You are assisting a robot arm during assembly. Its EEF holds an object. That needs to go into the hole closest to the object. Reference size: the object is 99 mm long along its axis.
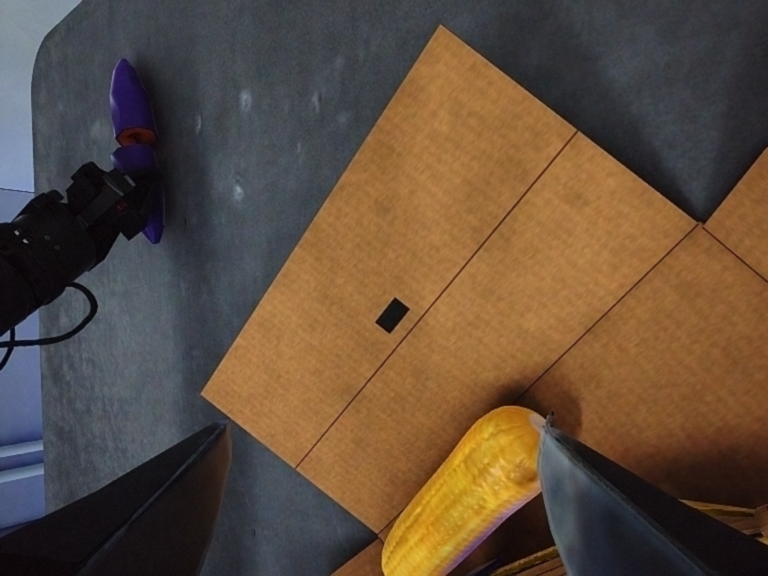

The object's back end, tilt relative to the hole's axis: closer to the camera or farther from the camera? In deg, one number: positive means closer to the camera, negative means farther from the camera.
-5
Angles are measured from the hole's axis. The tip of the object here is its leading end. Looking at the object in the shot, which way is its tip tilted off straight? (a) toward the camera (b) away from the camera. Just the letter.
a
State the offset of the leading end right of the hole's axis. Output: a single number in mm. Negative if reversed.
-7
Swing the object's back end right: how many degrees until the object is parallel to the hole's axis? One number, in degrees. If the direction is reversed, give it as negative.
-3
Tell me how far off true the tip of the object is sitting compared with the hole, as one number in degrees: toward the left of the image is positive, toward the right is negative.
3°
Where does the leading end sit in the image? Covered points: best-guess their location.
(128, 138)
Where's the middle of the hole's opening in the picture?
(137, 138)
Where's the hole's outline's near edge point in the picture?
(136, 132)
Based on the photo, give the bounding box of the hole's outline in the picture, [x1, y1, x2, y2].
[127, 132, 147, 143]
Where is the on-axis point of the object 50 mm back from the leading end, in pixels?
(142, 190)
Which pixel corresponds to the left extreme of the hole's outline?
(126, 138)
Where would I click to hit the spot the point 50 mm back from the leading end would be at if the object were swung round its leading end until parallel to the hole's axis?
(138, 188)
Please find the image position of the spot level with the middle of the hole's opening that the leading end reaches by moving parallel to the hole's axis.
(128, 137)
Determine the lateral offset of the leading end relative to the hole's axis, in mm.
7 mm
